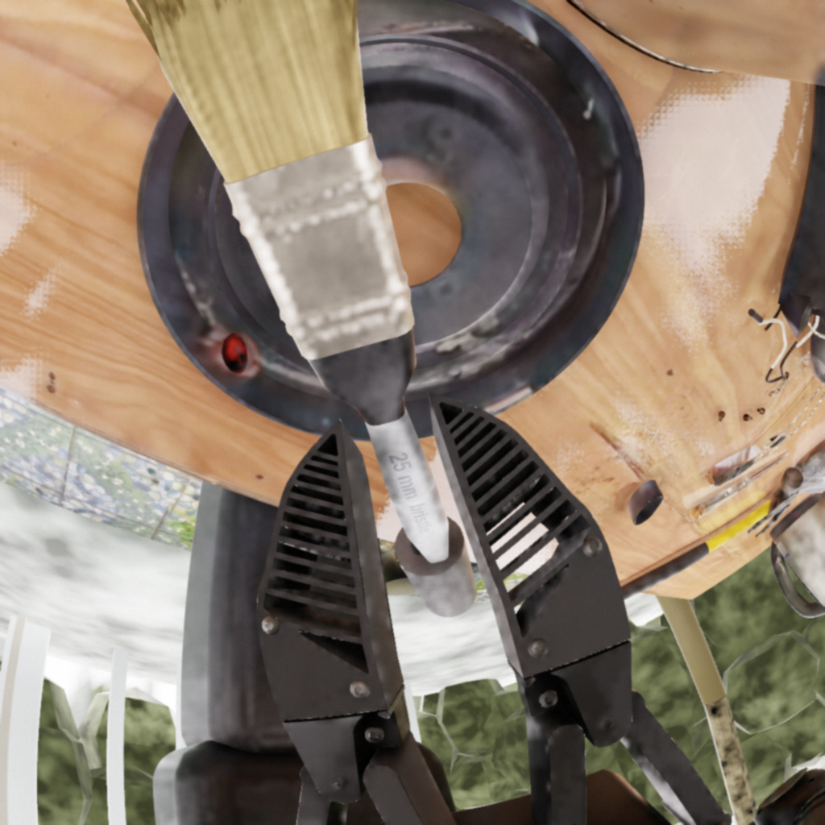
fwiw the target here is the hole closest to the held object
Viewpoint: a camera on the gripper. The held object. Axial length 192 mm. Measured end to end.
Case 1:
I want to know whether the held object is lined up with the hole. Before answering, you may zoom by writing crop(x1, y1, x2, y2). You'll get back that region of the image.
crop(360, 460, 500, 600)
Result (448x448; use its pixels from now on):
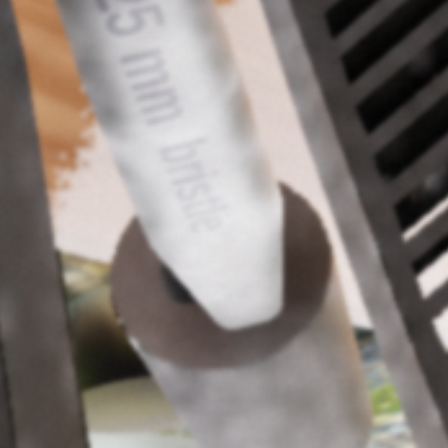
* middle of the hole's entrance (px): [218, 266]
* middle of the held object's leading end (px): [246, 303]
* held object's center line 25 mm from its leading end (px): [219, 230]
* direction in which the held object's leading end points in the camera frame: [0.17, 0.62, 0.76]
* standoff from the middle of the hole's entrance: 3.4 mm
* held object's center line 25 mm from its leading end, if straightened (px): [210, 214]
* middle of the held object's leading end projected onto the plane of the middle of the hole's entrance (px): [251, 313]
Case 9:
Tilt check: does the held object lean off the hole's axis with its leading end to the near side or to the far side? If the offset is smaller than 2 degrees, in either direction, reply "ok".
far side
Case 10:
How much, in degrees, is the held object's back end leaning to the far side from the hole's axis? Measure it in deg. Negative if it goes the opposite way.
-5
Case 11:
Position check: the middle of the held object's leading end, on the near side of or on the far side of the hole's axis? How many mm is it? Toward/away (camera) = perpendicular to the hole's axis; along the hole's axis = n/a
8.4 mm to the near side
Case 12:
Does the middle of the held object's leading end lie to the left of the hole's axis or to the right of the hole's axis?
right
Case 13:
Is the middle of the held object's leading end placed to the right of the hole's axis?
yes
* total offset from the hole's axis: 8.5 mm
